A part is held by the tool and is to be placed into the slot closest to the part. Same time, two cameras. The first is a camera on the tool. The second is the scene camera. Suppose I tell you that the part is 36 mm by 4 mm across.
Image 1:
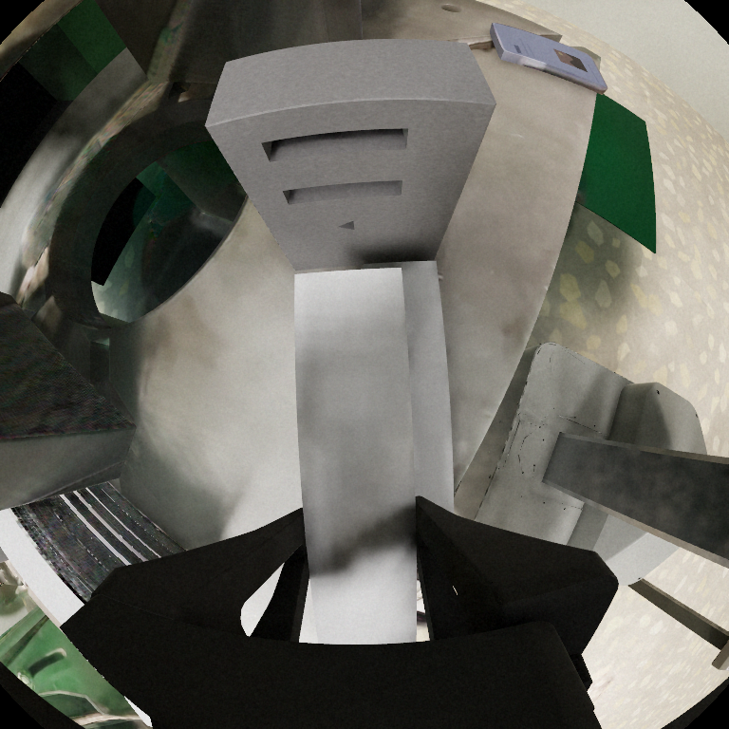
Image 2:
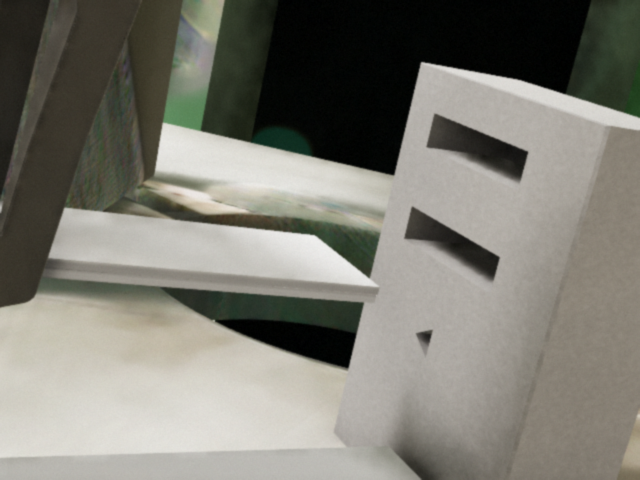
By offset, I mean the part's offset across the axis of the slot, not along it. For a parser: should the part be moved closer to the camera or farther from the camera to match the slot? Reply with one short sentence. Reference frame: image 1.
It should be moved closer to the camera.
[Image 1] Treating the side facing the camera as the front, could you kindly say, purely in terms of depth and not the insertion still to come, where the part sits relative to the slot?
Behind it
